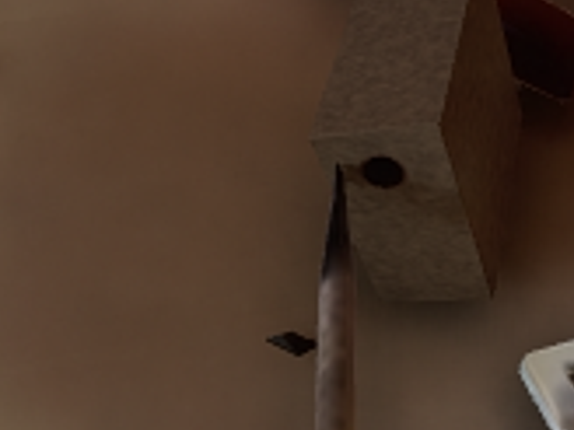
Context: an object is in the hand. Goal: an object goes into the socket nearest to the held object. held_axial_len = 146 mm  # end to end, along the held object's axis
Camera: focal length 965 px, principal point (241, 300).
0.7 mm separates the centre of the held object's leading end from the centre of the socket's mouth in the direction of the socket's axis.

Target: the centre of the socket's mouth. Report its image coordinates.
(383, 172)
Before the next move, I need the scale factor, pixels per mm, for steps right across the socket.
7.3
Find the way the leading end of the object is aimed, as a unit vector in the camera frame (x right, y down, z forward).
[0.07, -0.81, 0.58]
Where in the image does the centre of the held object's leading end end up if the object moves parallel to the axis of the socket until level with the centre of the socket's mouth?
(341, 168)
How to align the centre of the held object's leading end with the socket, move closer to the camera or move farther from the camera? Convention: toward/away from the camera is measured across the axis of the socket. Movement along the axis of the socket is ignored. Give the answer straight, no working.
closer
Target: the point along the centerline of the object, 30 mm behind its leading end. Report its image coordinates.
(336, 353)
